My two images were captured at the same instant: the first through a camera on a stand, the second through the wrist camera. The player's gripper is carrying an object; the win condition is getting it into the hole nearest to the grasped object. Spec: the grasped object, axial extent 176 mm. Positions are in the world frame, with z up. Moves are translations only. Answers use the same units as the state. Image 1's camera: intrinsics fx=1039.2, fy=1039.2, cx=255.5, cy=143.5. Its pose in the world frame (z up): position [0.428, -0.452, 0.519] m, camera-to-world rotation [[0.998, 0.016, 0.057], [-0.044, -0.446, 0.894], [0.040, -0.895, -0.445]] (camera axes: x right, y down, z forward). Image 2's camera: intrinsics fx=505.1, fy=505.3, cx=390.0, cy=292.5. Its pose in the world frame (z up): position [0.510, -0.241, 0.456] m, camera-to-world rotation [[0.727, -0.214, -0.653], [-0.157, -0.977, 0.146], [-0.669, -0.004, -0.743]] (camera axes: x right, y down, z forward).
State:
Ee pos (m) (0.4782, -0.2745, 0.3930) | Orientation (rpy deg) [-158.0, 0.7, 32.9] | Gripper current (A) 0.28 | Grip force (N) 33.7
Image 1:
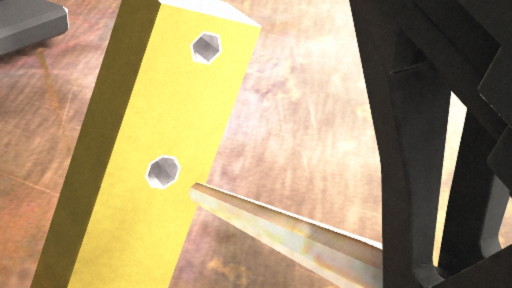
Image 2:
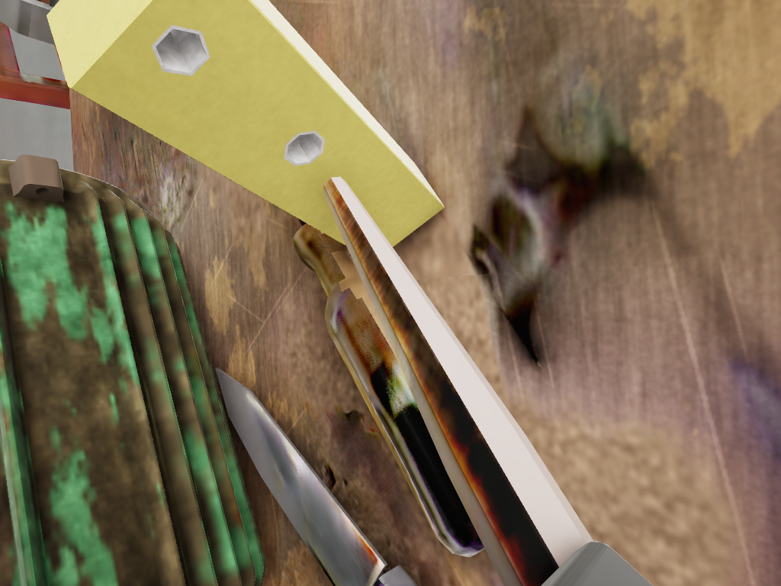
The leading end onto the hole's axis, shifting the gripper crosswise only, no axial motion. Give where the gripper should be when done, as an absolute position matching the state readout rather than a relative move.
(0.4755, -0.2758, 0.3916)
